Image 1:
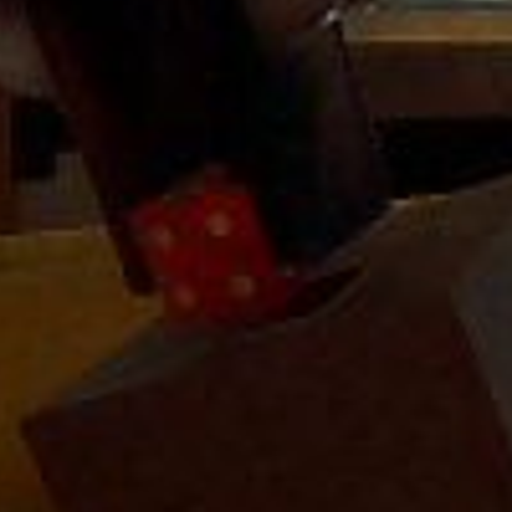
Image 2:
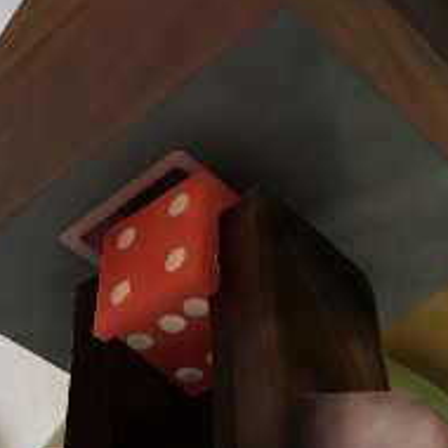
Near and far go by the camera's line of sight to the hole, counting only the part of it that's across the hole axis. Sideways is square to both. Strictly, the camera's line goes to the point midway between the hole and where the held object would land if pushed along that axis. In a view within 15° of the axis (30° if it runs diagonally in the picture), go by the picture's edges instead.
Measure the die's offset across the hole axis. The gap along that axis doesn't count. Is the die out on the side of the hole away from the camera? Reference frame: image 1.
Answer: Yes

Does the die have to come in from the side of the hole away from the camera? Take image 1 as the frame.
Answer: Yes

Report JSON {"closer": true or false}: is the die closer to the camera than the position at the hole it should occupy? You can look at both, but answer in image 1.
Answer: {"closer": false}

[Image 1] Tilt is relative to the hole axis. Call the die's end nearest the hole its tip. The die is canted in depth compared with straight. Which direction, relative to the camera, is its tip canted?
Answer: Away from the camera

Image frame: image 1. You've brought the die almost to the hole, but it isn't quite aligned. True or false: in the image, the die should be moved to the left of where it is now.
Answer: False

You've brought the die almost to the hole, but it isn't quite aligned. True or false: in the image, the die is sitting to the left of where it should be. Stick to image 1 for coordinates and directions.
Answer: True
